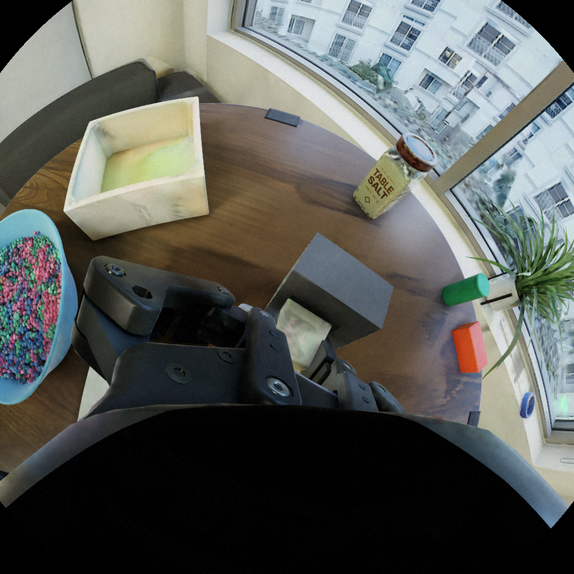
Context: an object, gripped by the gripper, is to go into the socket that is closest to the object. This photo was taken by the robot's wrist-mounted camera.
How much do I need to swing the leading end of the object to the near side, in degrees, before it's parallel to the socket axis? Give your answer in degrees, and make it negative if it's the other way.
-2
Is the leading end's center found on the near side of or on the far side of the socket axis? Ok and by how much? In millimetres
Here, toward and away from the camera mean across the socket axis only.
near side, 5 mm
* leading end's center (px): [303, 319]
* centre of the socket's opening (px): [305, 320]
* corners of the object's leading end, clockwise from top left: [288, 296], [333, 325], [315, 338], [278, 314]
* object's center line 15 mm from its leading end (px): [291, 339]
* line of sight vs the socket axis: 63°
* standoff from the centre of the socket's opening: 3 mm
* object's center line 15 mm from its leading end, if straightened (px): [292, 339]
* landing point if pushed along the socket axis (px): [305, 315]
